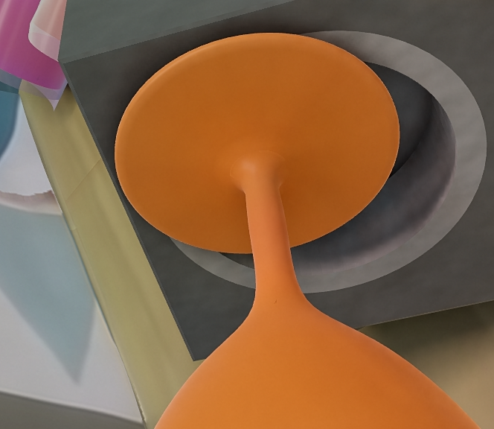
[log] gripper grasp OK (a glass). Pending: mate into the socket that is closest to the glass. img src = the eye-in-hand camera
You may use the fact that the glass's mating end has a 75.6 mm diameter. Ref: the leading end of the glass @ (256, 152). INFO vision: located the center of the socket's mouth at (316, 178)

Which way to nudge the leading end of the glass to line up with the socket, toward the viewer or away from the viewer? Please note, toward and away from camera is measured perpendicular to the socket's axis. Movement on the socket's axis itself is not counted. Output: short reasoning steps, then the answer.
Leading end at (256, 152), socket at (316, 178)
Gap along the axis ≈ 3.3 mm
Pushed straight in, it lands at (254, 144)
Its miss has a component of 44.8 px toward the viewer
Scale that way ≈ 2.82 px/mm
Offset = 44.8 / 2.82 = 15.9 mm
Answer: Away

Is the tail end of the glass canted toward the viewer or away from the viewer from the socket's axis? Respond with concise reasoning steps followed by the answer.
If it were straight, the glass would be seen about 38° from end-on
It's seen about 41° from end-on
Its tail end leans 41 - 38 = 3° away from the viewer, so its leading end points toward the viewer
Answer: Away

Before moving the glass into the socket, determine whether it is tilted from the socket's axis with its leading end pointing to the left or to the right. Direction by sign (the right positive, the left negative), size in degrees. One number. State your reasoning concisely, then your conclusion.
Leading end at (256, 152)
50 mm back along its center line: (278, 295)
If it were straight, that would be at (275, 287)
The difference has a component of 1.0 px to the right
At about 4.43 px/mm, that's 1.0 / 4.43 = 0.2 mm
Its tail end leans asin(0.2 / 50) = 0° that way
Answer: 0

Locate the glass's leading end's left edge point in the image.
(119, 178)

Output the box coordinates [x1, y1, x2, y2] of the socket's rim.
[178, 59, 456, 275]

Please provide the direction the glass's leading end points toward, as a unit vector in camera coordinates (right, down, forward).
[-0.04, -0.70, 0.71]

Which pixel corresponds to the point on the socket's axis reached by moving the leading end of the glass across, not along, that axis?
(318, 186)
